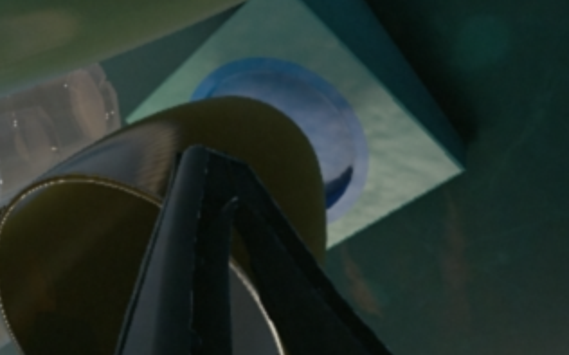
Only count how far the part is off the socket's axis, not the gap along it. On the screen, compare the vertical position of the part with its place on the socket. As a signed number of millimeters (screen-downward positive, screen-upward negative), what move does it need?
+6 mm
